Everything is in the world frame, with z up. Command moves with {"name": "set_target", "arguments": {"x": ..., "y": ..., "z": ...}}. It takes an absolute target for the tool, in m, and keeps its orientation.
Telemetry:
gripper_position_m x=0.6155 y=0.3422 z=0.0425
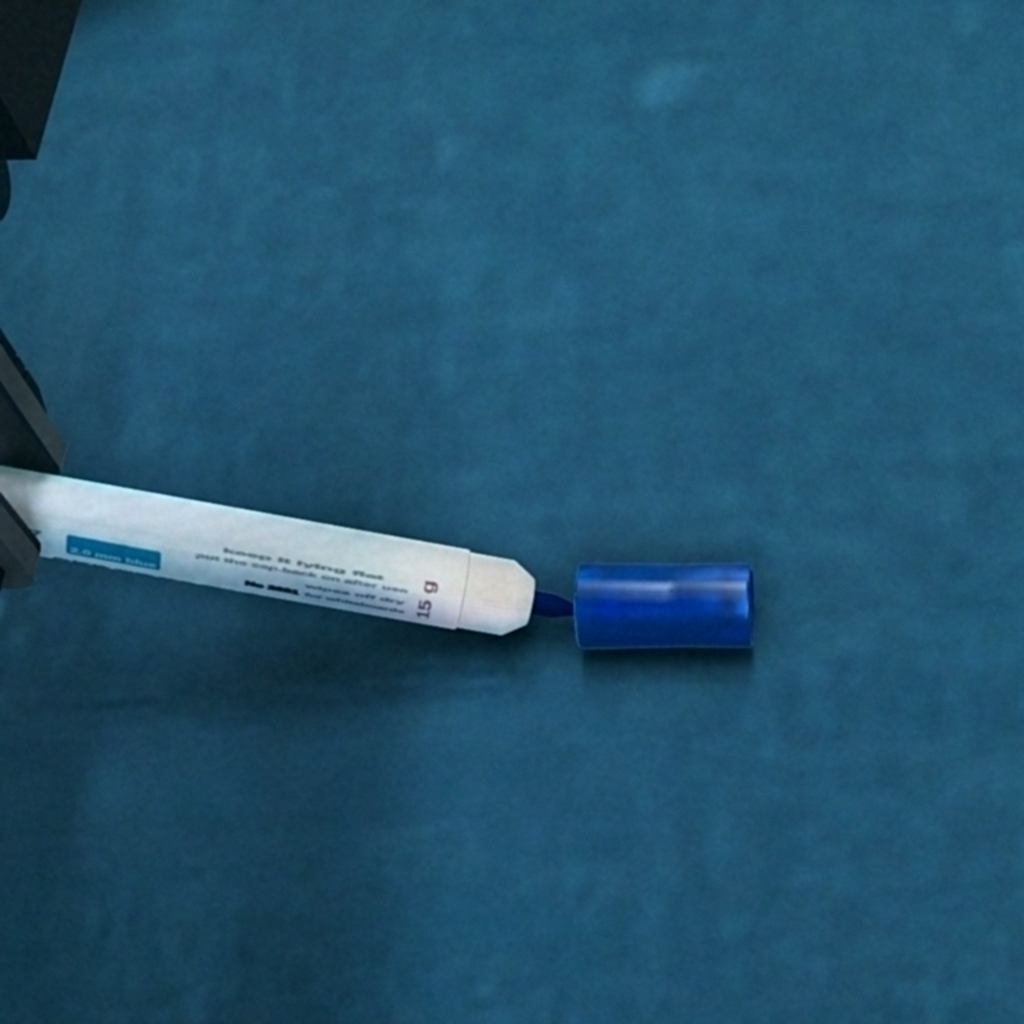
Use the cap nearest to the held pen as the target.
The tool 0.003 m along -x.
{"name": "set_target", "arguments": {"x": 0.6125, "y": 0.3422, "z": 0.0425}}
